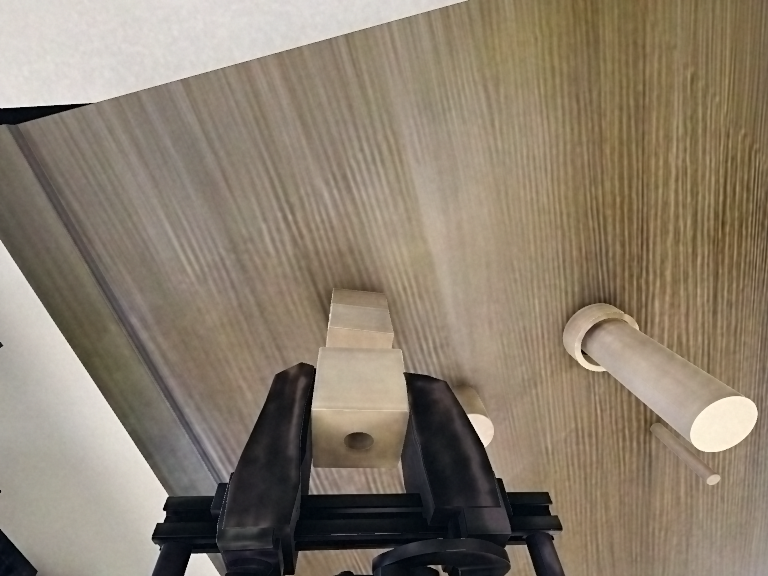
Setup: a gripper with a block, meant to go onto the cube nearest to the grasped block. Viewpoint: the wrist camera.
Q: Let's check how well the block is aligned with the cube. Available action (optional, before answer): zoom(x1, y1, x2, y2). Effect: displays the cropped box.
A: zoom(220, 250, 460, 490)
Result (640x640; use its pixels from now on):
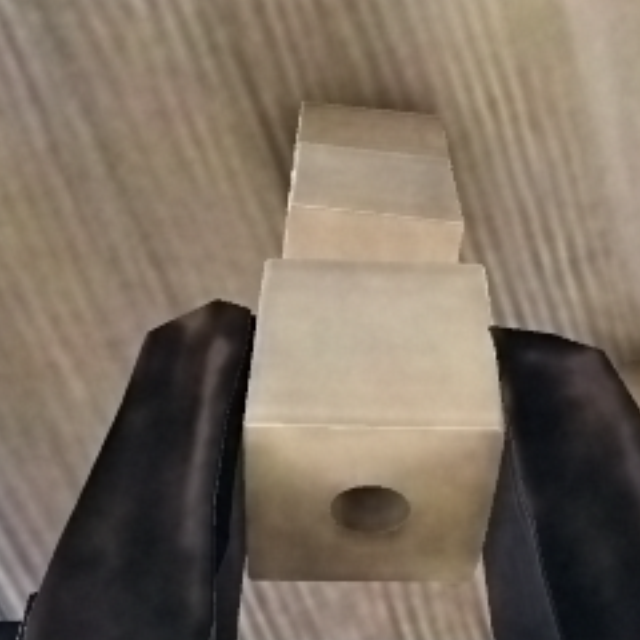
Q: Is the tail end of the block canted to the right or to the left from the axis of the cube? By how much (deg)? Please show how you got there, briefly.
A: Leading end at (368, 335)
20 mm back along its center line: (367, 457)
If it were straight, that would be at (370, 427)
The difference has a component of 3.4 px to the left
At about 8.18 px/mm, that's 3.4 / 8.18 = 0.4 mm
Its tail end leans asin(0.4 / 20) = 1° that way, so its leading end points to the right
=> Left, 1°
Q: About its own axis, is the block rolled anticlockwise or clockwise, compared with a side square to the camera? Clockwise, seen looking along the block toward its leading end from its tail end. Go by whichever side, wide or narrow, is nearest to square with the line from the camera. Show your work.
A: Across its leading end, its midline runs from (263, 332) to (471, 338)
Square to the camera, that would run from (263, 336) to (471, 334)
So it's rolled about 4° clockwise
=> Clockwise
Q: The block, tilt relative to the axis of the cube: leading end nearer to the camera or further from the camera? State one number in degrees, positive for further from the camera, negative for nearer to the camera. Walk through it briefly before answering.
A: Leading end at (368, 335)
20 mm back along its center line: (367, 457)
If it were straight, that would be at (370, 427)
The difference has a component of 32.5 px further from the camera
At about 6.71 px/mm, that's 32.5 / 6.71 = 4.8 mm
Its tail end leans asin(4.8 / 20) = 14° that way, so its leading end points nearer to the camera
=> -14
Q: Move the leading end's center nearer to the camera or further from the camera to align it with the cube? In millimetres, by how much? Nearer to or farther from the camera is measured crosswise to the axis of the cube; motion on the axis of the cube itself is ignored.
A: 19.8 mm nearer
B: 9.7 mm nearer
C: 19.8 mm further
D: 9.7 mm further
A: D
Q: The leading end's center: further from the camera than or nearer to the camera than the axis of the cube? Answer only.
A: Nearer
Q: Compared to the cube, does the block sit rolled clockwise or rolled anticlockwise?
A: Anticlockwise
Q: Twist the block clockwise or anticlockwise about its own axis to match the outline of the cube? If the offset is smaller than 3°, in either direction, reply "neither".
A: Clockwise
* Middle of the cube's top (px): (366, 294)
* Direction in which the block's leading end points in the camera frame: [-0.05, -0.56, 0.83]
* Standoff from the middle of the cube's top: 27.4 mm
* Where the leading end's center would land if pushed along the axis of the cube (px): (366, 243)
